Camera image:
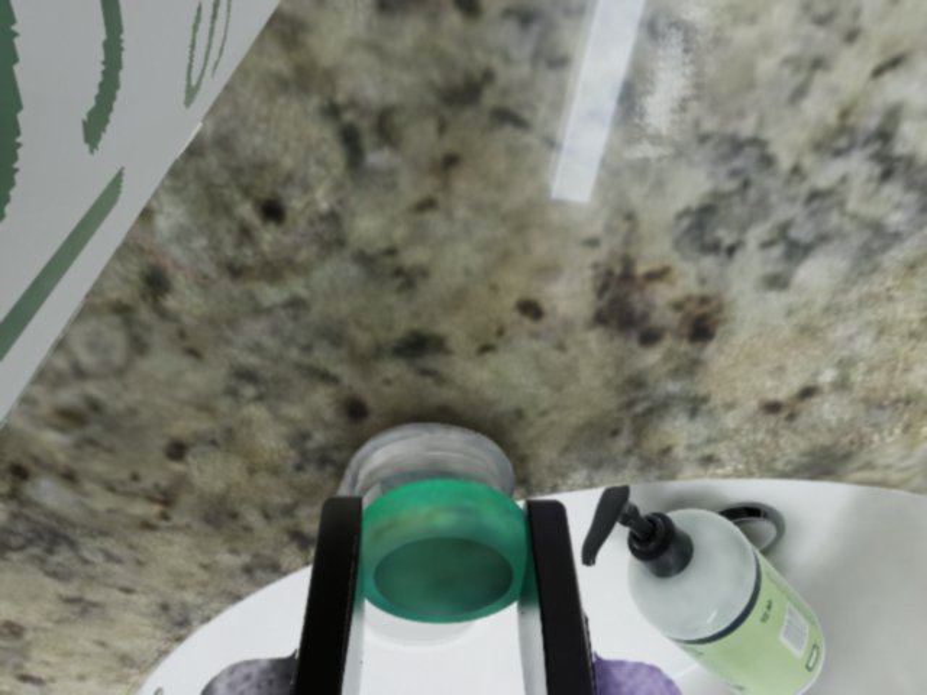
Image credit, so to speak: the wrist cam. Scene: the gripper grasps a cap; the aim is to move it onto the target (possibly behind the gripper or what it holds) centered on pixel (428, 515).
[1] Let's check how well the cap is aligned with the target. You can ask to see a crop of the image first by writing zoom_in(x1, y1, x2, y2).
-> zoom_in(270, 385, 580, 695)
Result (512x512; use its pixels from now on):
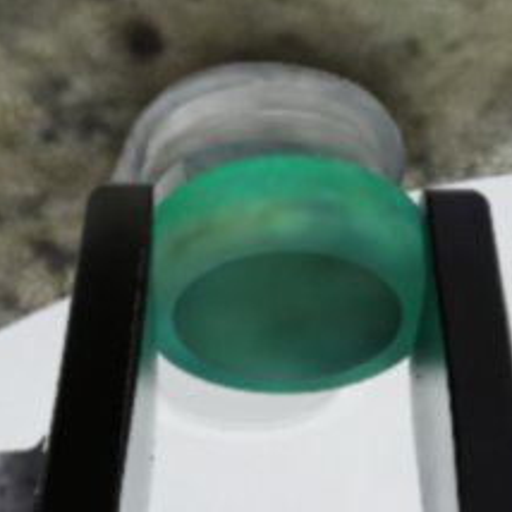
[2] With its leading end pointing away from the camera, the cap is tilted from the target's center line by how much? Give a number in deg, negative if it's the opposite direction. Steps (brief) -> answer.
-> If it were straight, the cap would be seen about 54° from end-on
It's seen about 54° from end-on
Its tail end leans 54 - 54 = 0°
Final answer: 0
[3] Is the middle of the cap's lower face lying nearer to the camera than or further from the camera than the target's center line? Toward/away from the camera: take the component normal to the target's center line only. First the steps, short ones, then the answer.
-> Leading end at (287, 245), target at (263, 214)
Gap along the axis ≈ 2.6 mm
Pushed straight on, it lands at (287, 225)
Its miss has a component of 10.2 px further from the camera
Scale that way ≈ 5.66 px/mm
Offset = 10.2 / 5.66 = 1.8 mm
Final answer: further
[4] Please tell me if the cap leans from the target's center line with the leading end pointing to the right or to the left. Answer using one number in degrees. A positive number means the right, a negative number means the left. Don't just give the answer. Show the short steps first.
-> Leading end at (287, 245)
10 mm back along its center line: (287, 328)
If it were straight, that would be at (286, 328)
The difference has a component of 1.1 px to the right
At about 9.86 px/mm, that's 1.1 / 9.86 = 0.1 mm
Its tail end leans asin(0.1 / 10) = 1° that way, so its leading end points to the left
Final answer: -1
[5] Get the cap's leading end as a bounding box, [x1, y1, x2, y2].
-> [144, 153, 429, 324]
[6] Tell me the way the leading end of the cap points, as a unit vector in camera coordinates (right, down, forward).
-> [-0.03, -0.64, 0.77]
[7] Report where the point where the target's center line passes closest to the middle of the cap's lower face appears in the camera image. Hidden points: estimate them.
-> (262, 235)
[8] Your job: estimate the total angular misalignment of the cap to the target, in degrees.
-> 1
